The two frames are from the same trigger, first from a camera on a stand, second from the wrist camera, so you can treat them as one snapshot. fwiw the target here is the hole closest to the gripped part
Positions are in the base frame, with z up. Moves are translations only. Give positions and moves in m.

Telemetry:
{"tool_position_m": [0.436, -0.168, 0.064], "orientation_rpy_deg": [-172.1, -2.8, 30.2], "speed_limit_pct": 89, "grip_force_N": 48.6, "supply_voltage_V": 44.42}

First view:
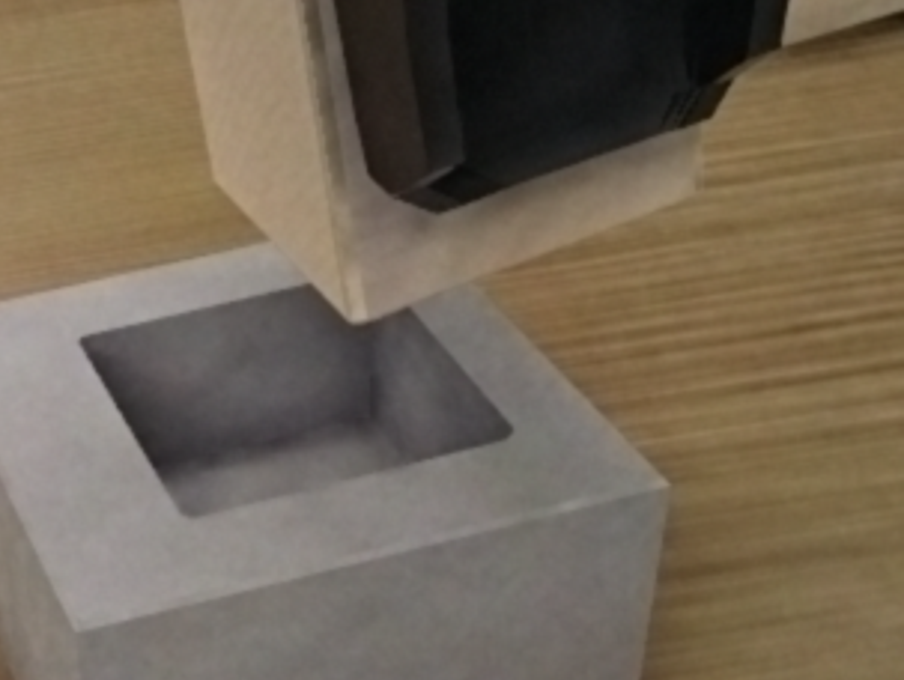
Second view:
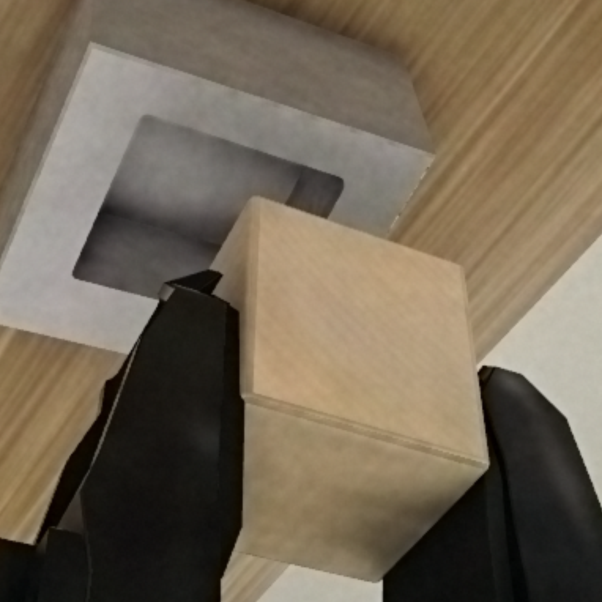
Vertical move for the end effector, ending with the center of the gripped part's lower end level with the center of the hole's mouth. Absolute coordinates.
[0.436, -0.168, 0.041]

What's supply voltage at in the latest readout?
44.42 V
